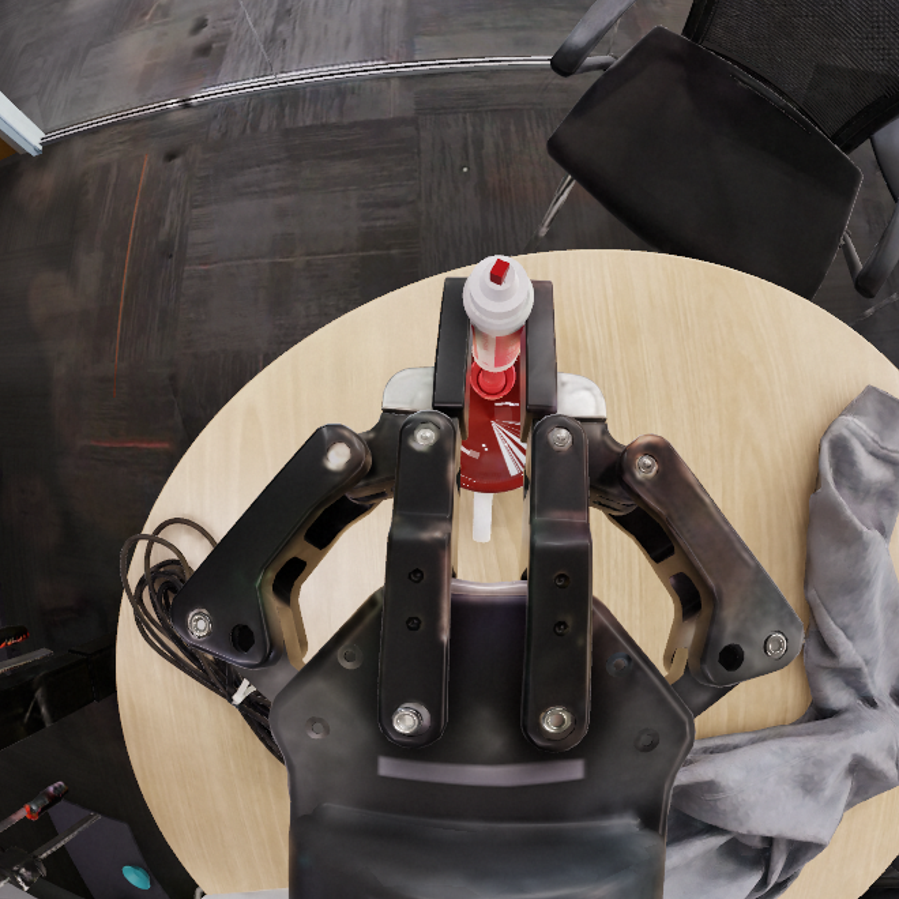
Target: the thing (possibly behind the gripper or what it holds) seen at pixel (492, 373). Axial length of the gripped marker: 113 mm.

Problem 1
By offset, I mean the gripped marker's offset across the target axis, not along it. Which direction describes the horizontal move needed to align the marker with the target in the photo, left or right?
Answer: Left
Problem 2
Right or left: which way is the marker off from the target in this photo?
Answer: It's off to the right.
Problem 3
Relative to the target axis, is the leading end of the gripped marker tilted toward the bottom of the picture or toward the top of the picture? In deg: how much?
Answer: 4° up
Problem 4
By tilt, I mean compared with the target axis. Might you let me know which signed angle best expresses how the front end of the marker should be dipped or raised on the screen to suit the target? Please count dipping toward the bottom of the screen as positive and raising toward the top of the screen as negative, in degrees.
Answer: +4°
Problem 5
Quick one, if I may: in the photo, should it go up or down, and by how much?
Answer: Down, 9.1 mm
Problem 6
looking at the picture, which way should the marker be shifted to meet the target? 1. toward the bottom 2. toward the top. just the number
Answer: 1
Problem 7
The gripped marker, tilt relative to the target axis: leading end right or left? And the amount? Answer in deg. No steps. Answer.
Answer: 1° right
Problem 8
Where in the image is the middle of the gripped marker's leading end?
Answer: (495, 349)
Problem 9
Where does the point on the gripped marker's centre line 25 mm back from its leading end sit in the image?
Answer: (495, 339)
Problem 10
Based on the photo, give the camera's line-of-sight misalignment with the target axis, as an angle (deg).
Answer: 10
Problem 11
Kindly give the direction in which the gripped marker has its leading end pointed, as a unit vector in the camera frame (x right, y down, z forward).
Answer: [0.00, 0.20, 0.98]
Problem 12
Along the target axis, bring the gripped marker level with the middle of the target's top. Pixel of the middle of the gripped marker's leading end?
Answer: (495, 350)
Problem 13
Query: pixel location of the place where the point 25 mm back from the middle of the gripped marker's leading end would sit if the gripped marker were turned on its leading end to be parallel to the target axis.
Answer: (497, 334)
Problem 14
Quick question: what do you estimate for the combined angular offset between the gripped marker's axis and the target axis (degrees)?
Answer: 4
